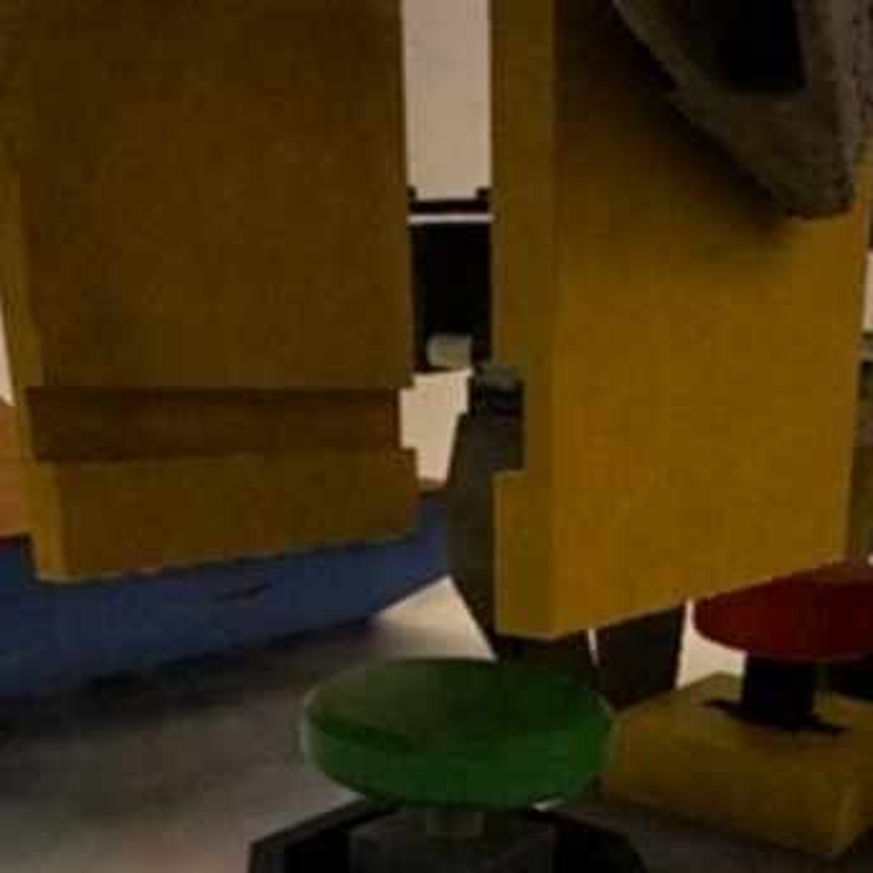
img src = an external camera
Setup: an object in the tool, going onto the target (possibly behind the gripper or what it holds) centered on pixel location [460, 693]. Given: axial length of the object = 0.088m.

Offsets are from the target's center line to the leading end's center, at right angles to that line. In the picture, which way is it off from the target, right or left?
left
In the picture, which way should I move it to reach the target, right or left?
right
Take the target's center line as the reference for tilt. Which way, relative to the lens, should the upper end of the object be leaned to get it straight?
Toward the lens
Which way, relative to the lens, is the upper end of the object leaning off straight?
Away from the lens
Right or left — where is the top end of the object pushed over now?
It is pushed over to the left.
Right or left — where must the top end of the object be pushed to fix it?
It must be pushed to the right.
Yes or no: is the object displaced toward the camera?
Yes
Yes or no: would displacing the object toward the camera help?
No
